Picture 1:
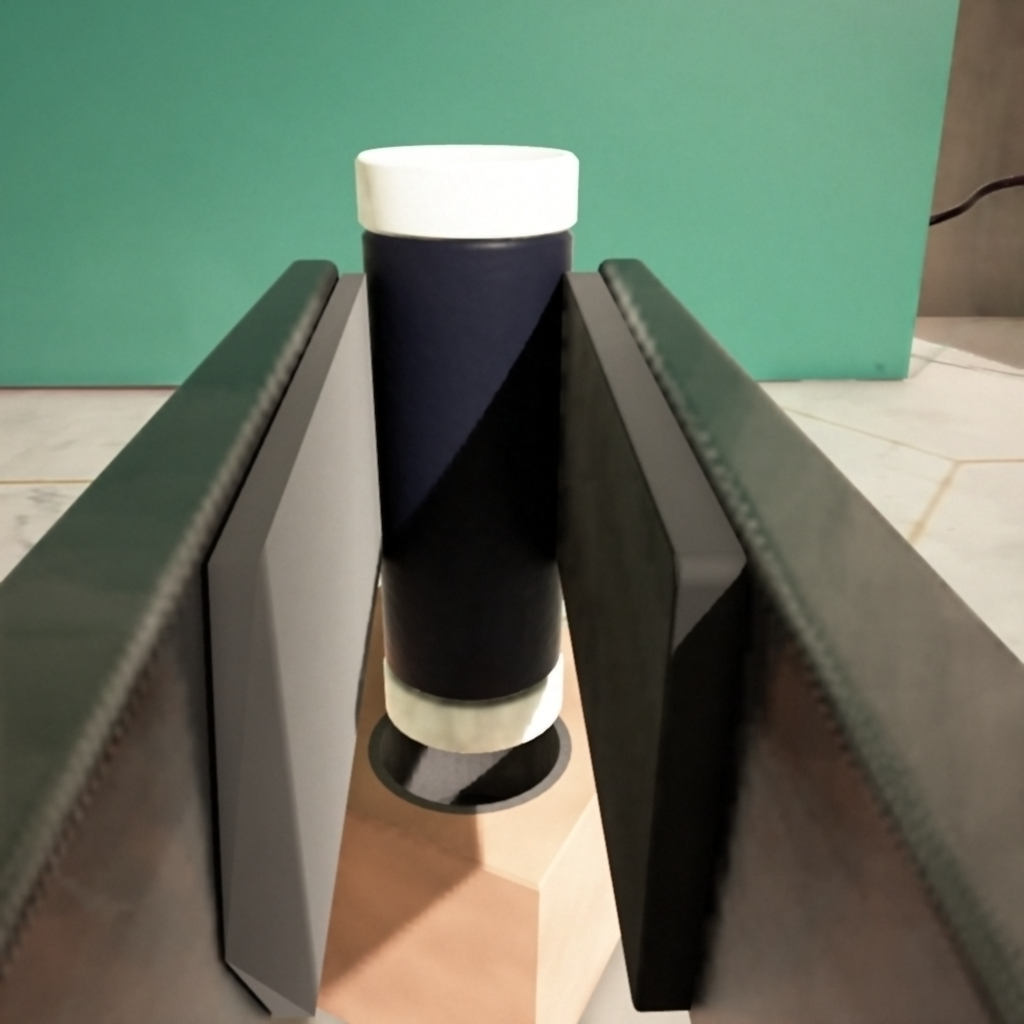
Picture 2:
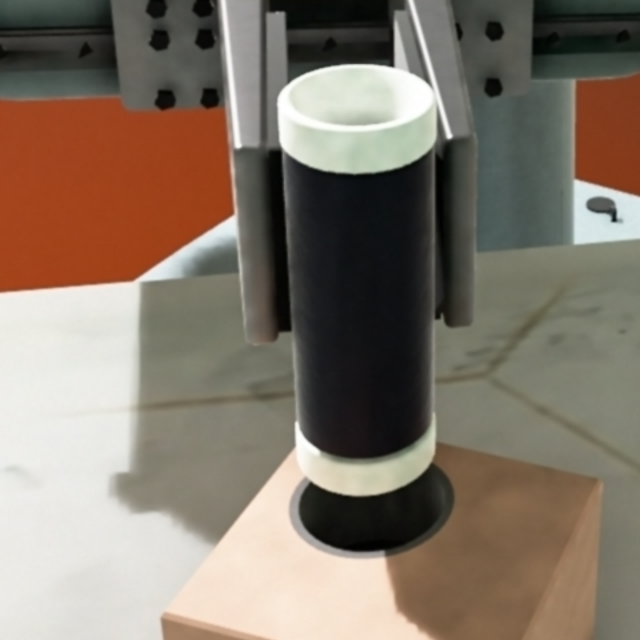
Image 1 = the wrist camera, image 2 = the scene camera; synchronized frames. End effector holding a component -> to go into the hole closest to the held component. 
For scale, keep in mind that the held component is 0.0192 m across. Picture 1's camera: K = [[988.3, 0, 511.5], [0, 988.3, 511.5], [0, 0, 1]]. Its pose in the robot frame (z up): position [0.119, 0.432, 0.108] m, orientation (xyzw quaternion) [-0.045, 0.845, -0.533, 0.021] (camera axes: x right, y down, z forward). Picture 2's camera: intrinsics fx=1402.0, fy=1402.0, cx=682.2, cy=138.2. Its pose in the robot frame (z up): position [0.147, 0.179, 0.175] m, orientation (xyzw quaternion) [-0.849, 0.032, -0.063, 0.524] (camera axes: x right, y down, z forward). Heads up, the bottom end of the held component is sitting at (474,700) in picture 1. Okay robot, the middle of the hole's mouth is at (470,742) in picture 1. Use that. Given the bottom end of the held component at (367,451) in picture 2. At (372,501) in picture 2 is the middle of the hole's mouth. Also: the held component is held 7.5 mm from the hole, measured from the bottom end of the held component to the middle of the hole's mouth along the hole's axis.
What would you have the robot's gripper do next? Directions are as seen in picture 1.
Move the component 2.1 mm away from the viewer. Then push it straight in.
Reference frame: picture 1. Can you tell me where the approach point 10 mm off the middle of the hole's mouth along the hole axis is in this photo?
(469,670)
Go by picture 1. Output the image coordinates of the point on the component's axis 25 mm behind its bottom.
(471,492)
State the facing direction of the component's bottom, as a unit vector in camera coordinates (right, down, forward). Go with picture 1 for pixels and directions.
[-0.01, 0.91, 0.41]
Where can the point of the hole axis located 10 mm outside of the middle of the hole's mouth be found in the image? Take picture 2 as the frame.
(370,446)
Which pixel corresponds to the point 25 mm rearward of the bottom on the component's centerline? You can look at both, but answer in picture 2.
(363,307)
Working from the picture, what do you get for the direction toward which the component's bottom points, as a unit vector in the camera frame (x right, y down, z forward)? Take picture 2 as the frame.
[-0.08, 0.88, 0.46]
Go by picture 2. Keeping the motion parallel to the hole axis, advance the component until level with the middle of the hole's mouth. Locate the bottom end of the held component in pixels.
(368,492)
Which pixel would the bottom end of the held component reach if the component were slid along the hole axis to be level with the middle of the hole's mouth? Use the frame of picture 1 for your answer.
(474,754)
